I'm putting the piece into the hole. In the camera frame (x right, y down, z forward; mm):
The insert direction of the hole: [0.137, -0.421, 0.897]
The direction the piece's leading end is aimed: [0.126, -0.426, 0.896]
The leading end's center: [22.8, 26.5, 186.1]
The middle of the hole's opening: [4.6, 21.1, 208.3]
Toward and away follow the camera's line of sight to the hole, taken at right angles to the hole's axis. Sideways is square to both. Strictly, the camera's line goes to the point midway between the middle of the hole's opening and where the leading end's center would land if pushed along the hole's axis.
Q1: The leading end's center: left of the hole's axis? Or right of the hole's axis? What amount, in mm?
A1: Right, 21 mm
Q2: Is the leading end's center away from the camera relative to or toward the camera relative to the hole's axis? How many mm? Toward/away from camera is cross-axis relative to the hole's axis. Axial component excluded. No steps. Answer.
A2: Toward, 6 mm
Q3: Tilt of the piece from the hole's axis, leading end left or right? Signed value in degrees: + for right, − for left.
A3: -1
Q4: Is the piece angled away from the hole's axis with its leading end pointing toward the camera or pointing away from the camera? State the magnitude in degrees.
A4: 0°
